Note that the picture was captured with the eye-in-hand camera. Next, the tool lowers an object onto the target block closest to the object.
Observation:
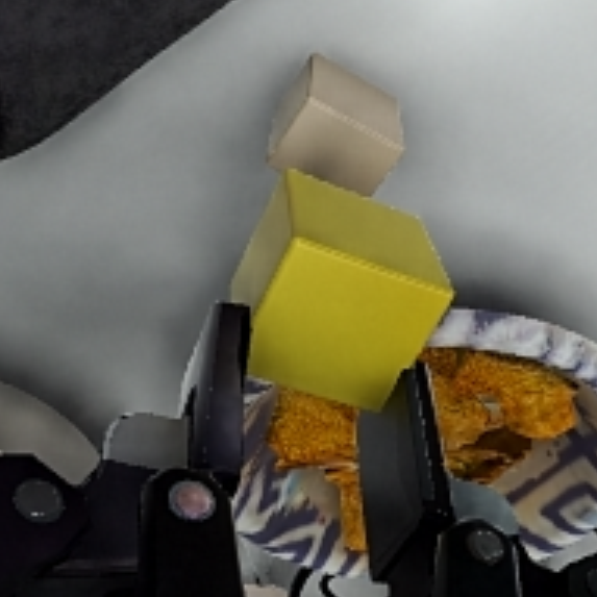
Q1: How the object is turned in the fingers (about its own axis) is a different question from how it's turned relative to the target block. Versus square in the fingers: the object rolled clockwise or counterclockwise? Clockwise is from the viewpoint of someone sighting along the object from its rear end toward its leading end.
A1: Clockwise

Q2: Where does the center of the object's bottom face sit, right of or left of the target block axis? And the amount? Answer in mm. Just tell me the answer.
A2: Left, 0.1 mm

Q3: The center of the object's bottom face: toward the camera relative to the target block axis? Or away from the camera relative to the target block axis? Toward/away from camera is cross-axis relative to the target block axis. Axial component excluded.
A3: Away

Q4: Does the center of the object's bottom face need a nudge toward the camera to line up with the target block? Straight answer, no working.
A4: Yes

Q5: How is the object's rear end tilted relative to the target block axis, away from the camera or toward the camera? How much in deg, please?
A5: Toward, 7°

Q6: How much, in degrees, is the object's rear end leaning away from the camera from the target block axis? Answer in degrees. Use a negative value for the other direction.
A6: -7

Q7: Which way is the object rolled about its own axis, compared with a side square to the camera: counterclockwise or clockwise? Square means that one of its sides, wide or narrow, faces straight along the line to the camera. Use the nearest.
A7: Clockwise

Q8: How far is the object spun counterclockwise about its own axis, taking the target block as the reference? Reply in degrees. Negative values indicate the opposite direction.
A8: 6

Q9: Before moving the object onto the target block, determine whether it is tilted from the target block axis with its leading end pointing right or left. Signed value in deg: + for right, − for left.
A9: -6

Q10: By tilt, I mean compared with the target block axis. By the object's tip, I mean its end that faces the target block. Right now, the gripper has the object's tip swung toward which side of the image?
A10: Left
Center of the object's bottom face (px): [324, 252]
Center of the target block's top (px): [334, 158]
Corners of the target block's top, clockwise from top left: [307, 95], [406, 151], [358, 216], [263, 165]
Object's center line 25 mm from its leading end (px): [334, 322]
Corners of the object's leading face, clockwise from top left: [284, 164], [422, 217], [360, 328], [229, 283]
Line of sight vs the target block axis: 30°
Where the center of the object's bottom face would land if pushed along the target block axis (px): [333, 166]
